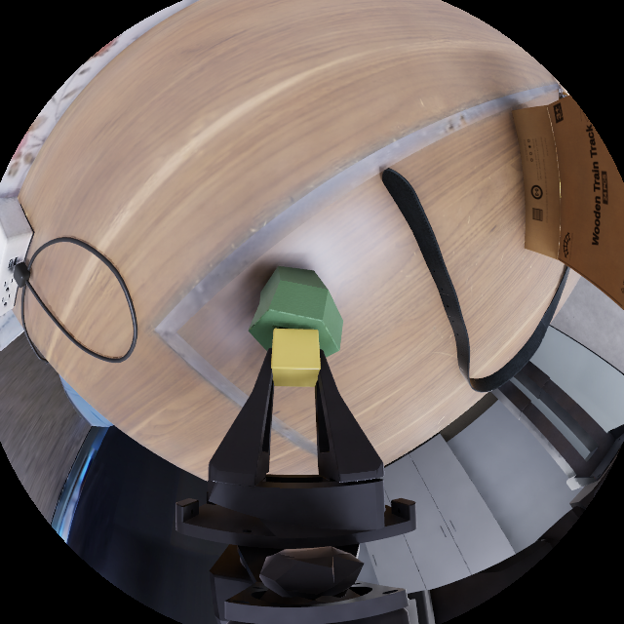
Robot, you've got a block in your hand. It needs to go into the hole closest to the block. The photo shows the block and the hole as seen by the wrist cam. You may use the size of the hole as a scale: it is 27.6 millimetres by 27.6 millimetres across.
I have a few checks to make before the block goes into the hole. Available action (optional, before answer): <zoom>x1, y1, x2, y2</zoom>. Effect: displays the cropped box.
<zoom>220, 290, 350, 420</zoom>
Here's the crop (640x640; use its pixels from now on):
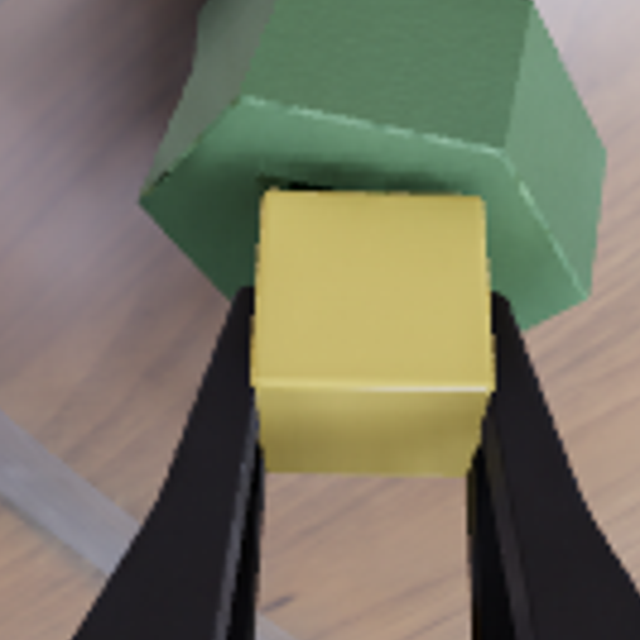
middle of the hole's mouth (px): [357, 254]
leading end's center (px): [370, 249]
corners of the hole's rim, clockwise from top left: [257, 172], [470, 217], [446, 325], [262, 284]
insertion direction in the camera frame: [0.17, -0.74, 0.65]
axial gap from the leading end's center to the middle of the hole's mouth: 3.8 mm
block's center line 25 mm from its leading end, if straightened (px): [324, 421]
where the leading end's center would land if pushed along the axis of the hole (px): [376, 226]

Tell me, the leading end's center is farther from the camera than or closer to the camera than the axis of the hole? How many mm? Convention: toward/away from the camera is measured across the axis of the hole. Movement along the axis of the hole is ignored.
closer, 7.9 mm

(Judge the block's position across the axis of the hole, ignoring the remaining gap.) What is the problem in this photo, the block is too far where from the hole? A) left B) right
B

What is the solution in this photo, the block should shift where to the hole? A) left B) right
A

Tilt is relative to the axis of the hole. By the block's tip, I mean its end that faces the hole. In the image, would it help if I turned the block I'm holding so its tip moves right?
Yes

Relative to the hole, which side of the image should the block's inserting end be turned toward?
Right
